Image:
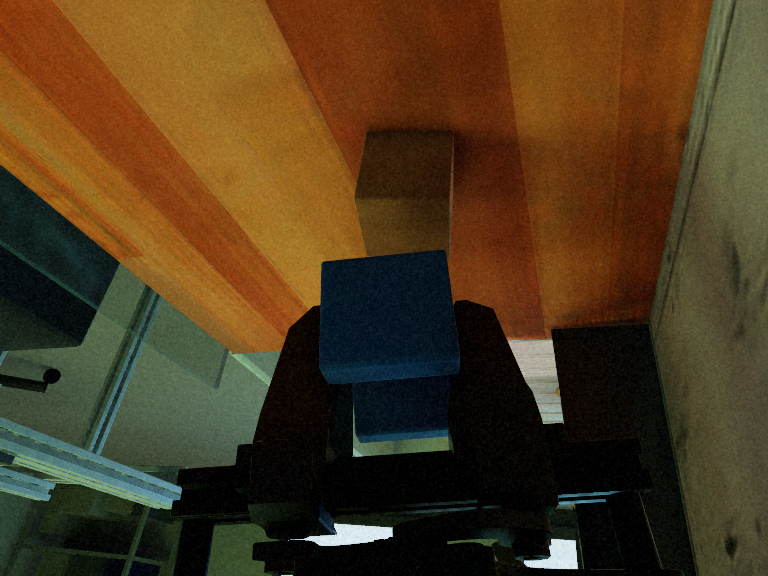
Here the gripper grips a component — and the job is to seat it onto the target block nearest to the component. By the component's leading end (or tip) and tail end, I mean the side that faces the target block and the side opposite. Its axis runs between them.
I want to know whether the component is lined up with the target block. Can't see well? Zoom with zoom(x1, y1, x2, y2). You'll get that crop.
zoom(200, 110, 570, 480)
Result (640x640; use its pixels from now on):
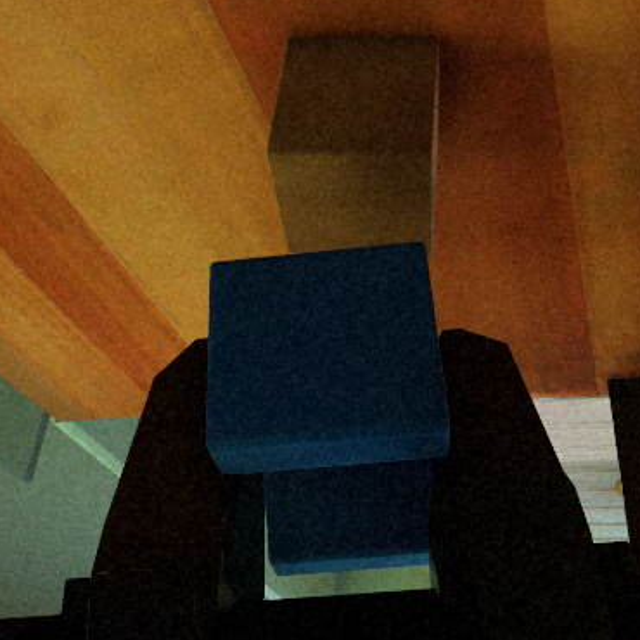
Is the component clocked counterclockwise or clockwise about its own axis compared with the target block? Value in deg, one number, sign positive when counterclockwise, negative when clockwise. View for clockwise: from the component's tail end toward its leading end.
0
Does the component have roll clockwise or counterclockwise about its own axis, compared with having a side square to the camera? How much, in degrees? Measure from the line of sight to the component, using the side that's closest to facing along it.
Counterclockwise, 3°
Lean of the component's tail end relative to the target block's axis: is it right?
Yes
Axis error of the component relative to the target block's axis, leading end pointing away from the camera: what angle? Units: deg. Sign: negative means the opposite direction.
-1
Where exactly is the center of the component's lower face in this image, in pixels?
(335, 352)
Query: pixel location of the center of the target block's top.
(354, 208)
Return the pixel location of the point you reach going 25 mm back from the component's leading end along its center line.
(345, 498)
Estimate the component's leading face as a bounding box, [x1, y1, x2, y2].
[208, 236, 426, 433]
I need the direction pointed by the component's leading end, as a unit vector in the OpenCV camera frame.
[-0.05, -0.85, 0.53]
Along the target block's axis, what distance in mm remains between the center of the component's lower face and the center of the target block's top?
31.3 mm
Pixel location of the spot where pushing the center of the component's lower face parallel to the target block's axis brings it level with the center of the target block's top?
(352, 205)
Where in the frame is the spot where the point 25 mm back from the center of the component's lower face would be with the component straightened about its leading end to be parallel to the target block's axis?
(319, 497)
